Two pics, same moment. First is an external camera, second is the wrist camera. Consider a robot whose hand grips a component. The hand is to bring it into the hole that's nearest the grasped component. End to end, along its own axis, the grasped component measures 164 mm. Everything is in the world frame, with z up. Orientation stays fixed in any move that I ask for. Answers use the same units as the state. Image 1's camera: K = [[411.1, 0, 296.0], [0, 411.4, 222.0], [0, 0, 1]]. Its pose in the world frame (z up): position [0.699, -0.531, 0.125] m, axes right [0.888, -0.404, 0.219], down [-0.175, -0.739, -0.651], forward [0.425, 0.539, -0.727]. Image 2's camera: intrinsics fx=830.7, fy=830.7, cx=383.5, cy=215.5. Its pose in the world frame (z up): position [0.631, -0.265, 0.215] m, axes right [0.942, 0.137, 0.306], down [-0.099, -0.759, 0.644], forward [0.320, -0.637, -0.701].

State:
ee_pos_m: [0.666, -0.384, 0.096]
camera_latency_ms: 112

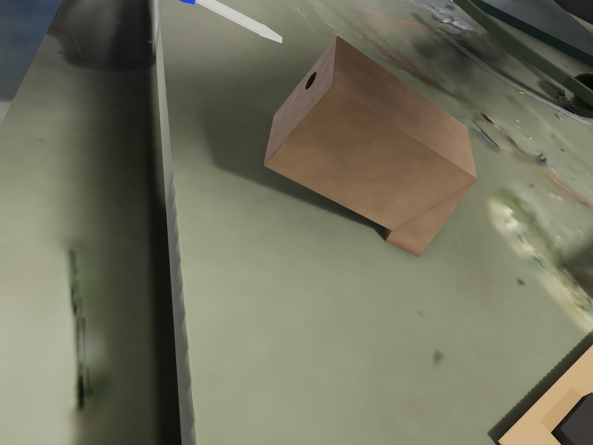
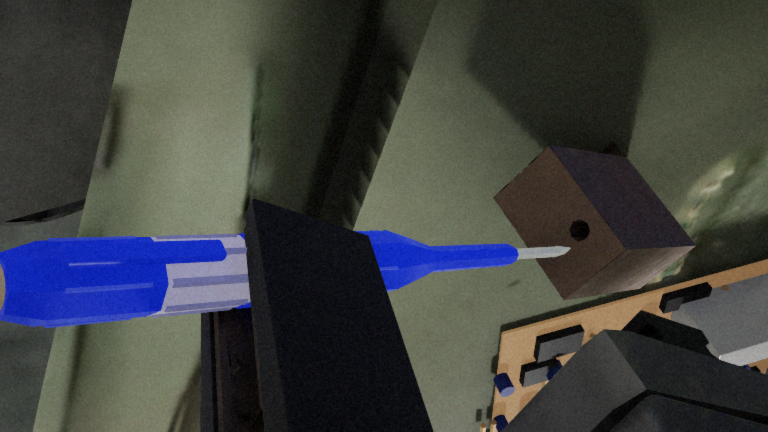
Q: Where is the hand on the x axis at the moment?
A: 0.666 m
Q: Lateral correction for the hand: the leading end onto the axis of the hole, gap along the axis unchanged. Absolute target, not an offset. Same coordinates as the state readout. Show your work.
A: Now at [0.666, -0.384, 0.096]
Move by [-0.001, 0.002, -0.006]
x: 0.666 - 0.001 = 0.665
y: -0.384 + 0.002 = -0.382
z: 0.096 - 0.006 = 0.090
Answer: [0.665, -0.382, 0.090]
